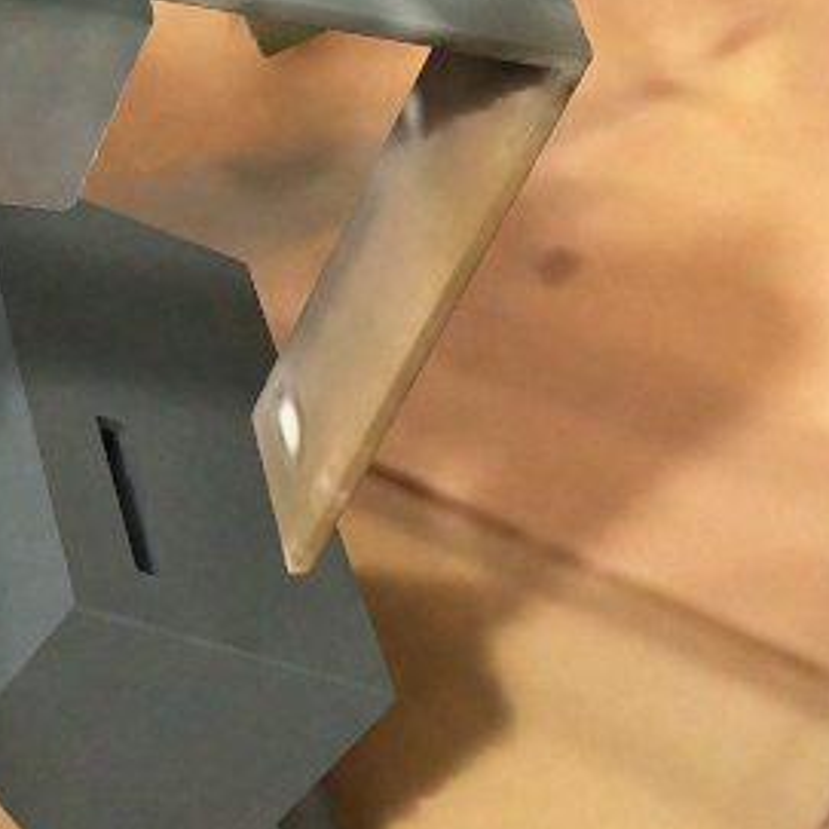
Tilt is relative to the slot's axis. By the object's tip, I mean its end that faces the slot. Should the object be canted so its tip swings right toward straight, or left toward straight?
Left

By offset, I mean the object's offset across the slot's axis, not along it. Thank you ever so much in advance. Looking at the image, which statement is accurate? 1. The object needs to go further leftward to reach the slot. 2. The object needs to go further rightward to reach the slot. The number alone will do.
1

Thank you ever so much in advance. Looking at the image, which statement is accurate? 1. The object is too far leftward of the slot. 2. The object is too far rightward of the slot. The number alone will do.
2

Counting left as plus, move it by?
10.1 mm

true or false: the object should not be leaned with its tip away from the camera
true
